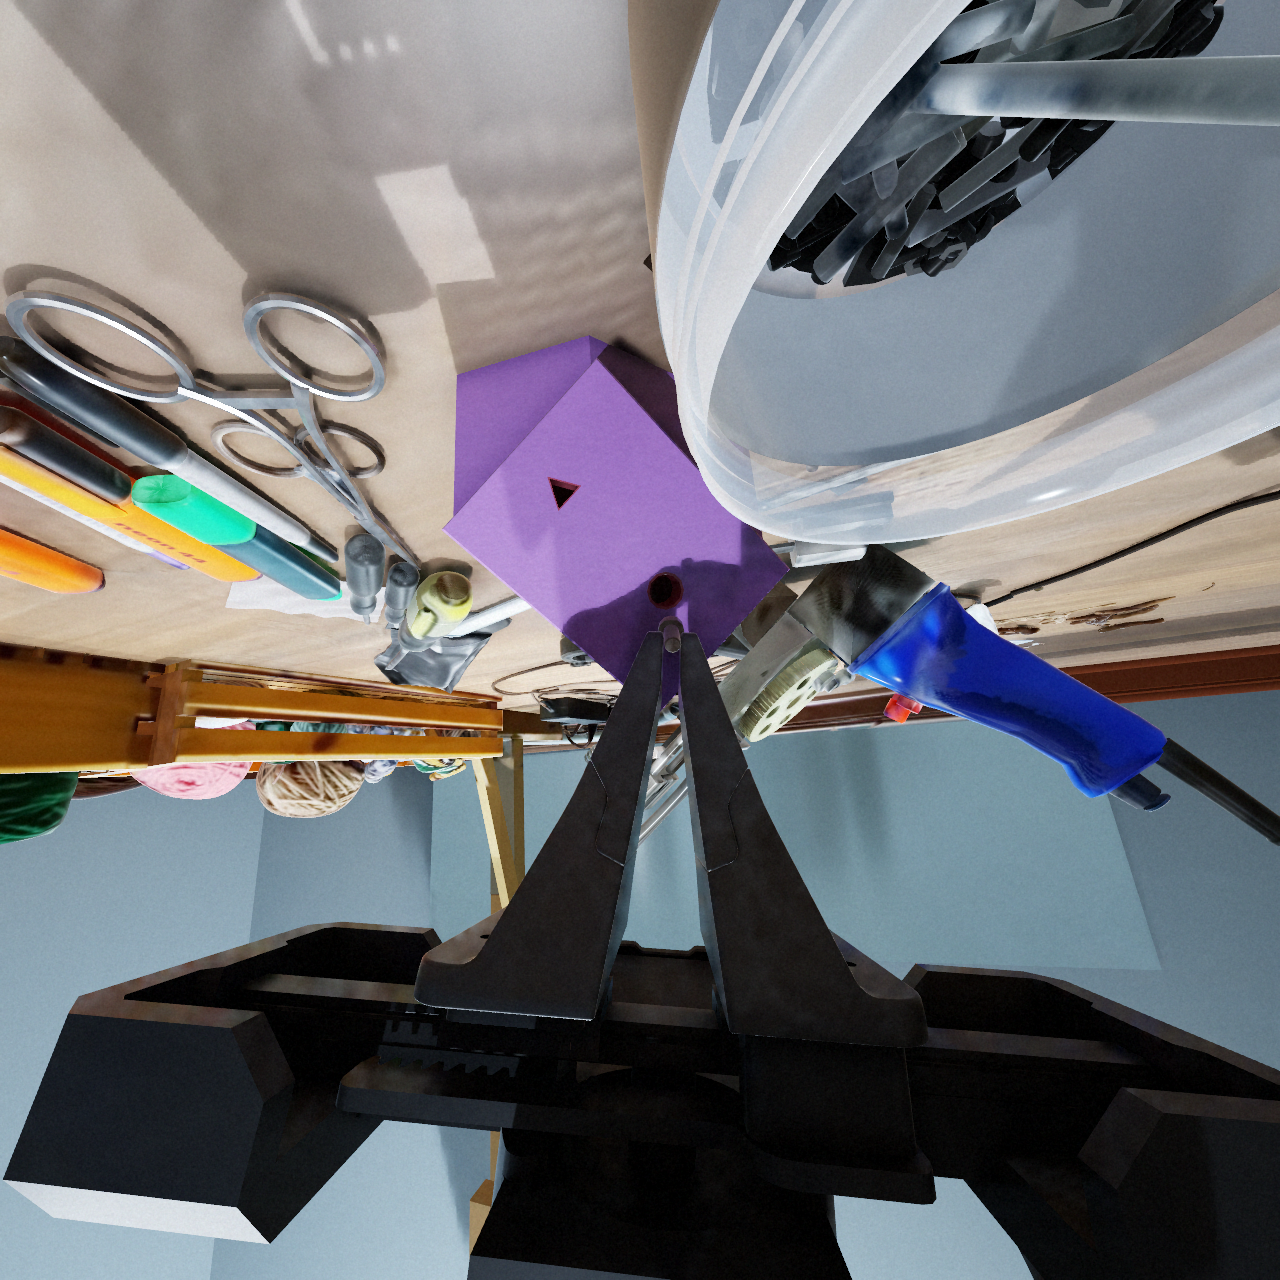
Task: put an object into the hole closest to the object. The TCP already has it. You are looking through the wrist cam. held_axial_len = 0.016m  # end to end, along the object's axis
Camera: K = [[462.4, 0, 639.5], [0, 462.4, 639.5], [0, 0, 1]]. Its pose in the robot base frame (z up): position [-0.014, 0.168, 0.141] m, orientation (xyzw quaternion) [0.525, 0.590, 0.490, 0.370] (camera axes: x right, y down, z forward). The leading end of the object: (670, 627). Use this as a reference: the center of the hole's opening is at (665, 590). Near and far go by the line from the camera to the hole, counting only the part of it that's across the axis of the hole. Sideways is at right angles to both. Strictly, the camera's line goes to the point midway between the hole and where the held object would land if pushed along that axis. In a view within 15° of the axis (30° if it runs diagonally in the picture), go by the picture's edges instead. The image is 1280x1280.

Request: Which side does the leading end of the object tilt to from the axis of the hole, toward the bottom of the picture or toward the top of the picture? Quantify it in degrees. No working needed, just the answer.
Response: Up, 11°
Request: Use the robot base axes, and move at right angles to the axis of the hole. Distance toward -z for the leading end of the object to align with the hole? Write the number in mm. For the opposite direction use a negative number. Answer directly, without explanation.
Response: 8
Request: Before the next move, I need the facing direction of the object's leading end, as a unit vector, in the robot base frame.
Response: [0.83, 0.22, -0.51]
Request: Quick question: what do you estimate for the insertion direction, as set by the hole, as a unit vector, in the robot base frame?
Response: [0.90, 0.00, -0.43]
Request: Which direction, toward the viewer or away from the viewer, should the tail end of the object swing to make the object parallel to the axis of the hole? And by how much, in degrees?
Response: Away, 9°
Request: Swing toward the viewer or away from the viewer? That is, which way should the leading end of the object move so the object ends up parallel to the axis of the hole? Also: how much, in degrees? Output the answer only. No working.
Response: Toward, 9°
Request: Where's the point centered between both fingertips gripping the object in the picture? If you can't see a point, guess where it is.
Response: (674, 635)
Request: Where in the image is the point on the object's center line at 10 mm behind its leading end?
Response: (671, 637)
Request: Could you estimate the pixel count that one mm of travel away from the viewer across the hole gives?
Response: 3.4
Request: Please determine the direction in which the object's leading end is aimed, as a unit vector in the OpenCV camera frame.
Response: [0.03, -0.28, 0.96]
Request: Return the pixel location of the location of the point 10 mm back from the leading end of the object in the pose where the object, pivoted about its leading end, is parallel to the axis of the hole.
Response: (681, 633)
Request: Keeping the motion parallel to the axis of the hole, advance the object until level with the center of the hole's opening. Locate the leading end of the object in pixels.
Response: (661, 621)
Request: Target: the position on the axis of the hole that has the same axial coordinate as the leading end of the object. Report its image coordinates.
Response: (675, 593)
